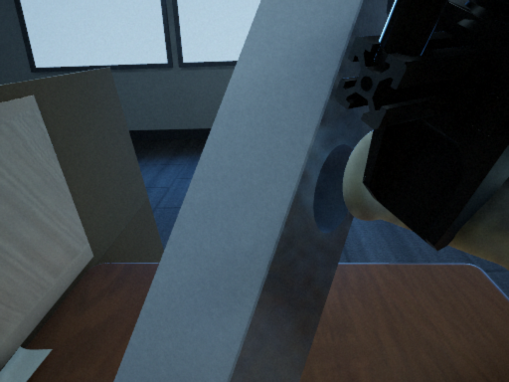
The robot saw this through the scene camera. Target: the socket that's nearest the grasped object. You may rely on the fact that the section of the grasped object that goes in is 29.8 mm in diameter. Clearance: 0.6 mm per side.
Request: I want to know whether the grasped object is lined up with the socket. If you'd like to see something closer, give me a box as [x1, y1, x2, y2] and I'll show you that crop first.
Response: [209, 30, 509, 330]
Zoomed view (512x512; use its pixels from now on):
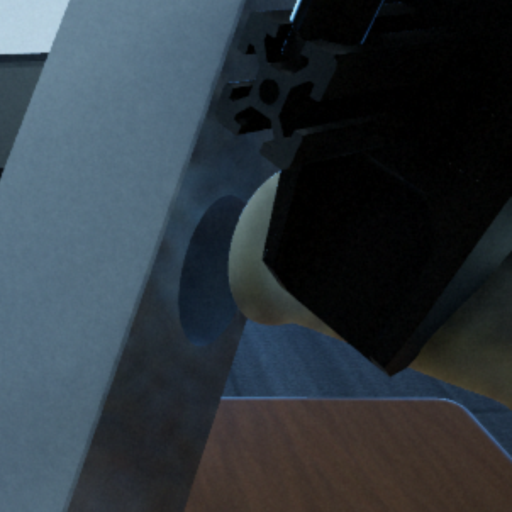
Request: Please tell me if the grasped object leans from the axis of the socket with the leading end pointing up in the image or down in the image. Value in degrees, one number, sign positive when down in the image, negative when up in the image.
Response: -4
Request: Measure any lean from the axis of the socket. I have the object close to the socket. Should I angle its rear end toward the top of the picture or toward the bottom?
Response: Top
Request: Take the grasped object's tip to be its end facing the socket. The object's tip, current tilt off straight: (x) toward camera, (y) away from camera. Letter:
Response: y
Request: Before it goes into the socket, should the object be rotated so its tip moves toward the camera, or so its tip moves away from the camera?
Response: It should be rotated so its tip moves toward the camera.
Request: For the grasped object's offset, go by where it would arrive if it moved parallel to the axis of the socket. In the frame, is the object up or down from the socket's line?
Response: It's up from the line in the frame.
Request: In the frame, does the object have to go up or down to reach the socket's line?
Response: It has to go down in the frame.
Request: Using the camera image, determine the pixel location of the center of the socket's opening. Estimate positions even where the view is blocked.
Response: [218, 271]
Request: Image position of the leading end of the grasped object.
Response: [284, 247]
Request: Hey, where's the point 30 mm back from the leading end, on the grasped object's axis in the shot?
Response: [446, 292]
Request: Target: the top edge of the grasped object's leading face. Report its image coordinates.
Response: [307, 168]
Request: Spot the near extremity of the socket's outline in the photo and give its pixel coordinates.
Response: [182, 266]
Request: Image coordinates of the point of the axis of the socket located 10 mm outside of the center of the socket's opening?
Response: [265, 282]
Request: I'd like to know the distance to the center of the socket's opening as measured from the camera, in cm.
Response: 13.4 cm
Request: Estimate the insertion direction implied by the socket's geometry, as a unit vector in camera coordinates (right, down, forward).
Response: [-0.78, -0.21, 0.60]
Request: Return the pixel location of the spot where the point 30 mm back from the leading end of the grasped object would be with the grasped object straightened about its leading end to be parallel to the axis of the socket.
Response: [466, 281]
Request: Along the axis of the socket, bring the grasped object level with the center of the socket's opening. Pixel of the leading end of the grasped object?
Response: [221, 235]
